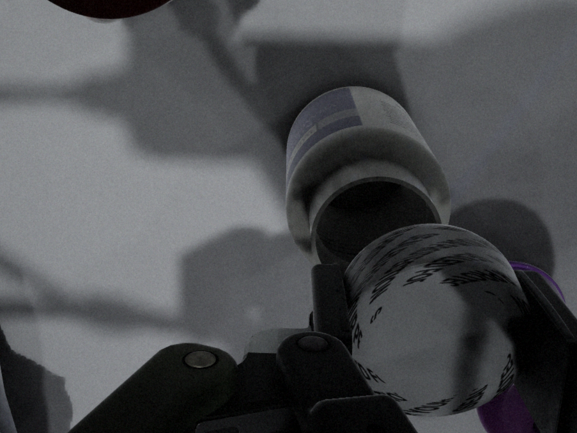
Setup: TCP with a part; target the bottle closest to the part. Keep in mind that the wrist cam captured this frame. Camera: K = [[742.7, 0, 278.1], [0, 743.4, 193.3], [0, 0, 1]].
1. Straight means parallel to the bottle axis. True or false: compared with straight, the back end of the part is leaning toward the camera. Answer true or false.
false
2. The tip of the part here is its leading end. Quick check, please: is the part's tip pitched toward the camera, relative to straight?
Yes
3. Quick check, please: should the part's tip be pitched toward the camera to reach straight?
No
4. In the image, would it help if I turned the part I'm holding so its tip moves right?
No
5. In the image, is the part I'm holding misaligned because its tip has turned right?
Yes
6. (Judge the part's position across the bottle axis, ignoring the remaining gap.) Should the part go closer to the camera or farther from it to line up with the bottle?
Closer
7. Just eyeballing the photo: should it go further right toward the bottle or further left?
It should go further left.
